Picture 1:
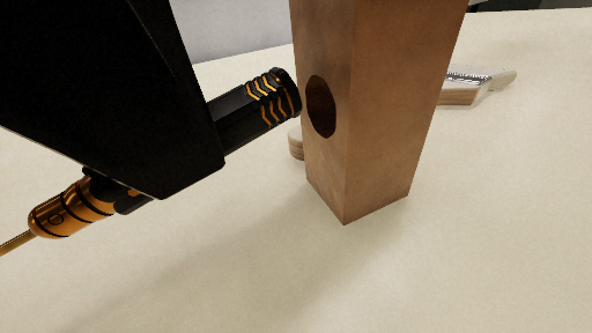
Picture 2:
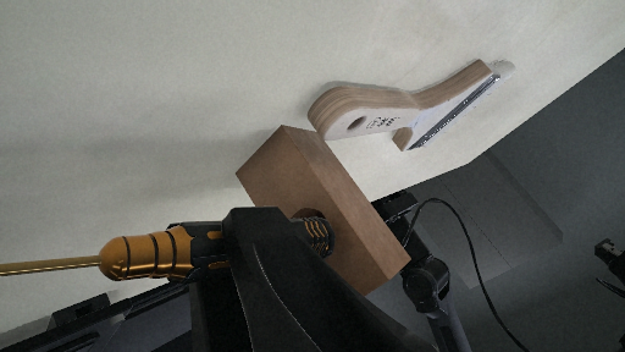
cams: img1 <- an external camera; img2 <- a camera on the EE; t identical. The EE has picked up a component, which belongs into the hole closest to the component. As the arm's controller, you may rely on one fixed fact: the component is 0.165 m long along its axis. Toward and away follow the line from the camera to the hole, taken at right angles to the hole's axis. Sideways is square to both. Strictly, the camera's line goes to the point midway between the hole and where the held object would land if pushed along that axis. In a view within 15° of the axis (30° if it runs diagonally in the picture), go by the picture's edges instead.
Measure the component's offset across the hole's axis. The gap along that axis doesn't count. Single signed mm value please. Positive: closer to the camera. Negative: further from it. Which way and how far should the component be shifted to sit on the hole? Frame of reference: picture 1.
4.6
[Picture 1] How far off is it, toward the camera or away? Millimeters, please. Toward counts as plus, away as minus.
-4.6 mm
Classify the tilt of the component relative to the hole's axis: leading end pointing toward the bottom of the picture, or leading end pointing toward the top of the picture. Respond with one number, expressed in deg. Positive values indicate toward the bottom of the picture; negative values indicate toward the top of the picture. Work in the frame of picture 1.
-13
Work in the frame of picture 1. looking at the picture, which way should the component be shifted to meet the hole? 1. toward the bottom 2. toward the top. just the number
1
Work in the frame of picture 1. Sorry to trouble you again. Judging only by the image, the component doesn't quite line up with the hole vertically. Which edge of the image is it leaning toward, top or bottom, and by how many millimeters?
Top, 8.8 mm
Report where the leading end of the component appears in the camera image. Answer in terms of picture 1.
[288, 91]
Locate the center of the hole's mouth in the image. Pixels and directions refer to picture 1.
[319, 108]
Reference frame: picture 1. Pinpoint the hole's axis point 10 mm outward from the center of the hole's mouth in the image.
[295, 114]
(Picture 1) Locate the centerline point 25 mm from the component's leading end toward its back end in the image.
[230, 123]
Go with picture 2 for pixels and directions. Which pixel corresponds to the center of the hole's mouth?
[309, 232]
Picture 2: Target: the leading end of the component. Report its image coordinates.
[319, 238]
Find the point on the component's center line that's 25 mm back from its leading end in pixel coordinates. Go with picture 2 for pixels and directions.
[277, 242]
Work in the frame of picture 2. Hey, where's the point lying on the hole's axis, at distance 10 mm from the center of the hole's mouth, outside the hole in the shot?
[298, 236]
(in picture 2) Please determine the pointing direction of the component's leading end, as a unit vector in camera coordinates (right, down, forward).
[0.66, 0.07, 0.75]
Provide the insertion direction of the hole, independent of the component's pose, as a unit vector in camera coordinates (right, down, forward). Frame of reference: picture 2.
[0.48, -0.02, 0.88]
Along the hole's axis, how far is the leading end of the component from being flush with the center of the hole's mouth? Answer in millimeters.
8.7 mm
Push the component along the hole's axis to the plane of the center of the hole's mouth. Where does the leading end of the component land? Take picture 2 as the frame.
[327, 235]
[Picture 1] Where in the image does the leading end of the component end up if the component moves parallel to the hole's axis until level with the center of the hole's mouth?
[309, 86]
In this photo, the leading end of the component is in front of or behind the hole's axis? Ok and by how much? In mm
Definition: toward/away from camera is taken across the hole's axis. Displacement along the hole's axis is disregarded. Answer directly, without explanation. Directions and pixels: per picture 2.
in front, 9.1 mm
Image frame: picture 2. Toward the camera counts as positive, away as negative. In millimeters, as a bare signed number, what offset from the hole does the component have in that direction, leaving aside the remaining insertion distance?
9.1
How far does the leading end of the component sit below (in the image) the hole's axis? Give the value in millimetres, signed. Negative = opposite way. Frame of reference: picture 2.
+4.0
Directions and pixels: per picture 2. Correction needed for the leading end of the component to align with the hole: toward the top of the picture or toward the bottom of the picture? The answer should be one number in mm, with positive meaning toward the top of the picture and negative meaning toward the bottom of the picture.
+4.0
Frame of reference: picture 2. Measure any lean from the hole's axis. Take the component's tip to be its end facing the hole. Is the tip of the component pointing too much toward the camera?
Yes
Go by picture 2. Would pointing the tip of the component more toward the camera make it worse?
Yes
